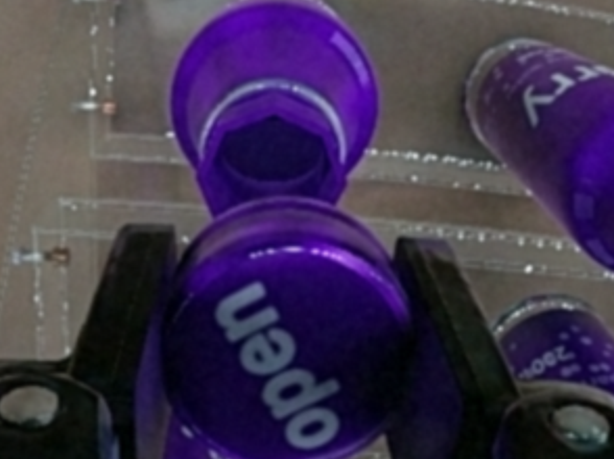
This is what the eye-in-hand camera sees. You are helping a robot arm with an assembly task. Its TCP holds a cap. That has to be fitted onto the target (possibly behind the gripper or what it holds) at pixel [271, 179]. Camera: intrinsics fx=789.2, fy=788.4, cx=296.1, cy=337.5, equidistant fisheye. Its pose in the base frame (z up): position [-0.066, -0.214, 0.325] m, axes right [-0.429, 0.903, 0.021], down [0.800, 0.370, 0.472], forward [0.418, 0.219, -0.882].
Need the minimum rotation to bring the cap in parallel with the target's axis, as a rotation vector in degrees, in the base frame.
[-2, 7, 0]
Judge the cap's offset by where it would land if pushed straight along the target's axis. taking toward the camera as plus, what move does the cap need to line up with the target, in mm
+7.4 mm
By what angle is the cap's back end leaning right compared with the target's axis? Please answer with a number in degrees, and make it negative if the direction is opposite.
1
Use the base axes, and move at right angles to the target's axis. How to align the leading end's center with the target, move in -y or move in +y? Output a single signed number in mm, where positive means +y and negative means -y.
-4.8
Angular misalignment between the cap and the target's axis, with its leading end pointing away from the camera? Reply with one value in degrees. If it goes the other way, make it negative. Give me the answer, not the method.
7
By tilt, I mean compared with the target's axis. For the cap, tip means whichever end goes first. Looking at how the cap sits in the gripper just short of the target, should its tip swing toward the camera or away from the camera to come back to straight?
Its tip should swing 7° toward the camera.
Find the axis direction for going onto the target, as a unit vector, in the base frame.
[0.00, 0.00, -1.00]
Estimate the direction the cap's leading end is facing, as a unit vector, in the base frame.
[0.12, 0.03, -0.99]
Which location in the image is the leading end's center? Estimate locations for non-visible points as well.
(285, 311)
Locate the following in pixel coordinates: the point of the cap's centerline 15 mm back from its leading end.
(289, 357)
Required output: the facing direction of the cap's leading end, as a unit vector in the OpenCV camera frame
[-0.04, -0.36, 0.93]
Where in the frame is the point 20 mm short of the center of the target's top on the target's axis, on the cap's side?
(270, 222)
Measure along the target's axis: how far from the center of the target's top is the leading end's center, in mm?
32.2 mm
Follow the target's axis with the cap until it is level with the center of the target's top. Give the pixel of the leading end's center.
(283, 223)
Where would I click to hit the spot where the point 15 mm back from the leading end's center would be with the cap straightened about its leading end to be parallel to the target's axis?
(286, 372)
